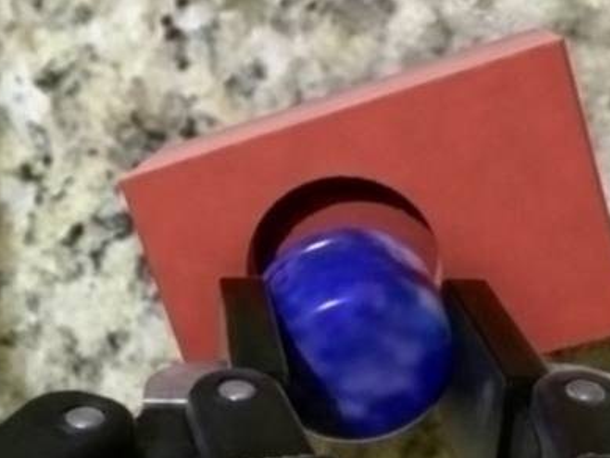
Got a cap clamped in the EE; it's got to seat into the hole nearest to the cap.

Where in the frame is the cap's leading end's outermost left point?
(252, 304)
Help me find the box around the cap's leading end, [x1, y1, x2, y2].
[252, 227, 435, 380]
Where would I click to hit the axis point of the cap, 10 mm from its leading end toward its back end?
(352, 341)
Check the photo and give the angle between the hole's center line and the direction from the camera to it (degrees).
16
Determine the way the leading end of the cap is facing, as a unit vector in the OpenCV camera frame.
[-0.02, -0.51, 0.86]
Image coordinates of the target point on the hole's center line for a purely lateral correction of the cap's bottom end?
(339, 287)
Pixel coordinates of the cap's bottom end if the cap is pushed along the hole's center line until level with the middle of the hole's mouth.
(346, 290)
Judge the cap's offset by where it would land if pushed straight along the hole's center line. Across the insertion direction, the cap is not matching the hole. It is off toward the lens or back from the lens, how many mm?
Back from the lens, 3.3 mm.
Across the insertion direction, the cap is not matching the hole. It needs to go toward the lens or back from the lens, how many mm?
Toward the lens, 3.3 mm.
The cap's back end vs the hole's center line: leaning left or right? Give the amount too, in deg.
12 degrees right
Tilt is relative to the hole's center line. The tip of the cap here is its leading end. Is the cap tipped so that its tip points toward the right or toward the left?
Its tip points toward the left.
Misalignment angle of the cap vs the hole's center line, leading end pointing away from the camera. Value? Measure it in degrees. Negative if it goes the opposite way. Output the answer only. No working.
-14
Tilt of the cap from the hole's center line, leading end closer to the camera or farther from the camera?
Closer
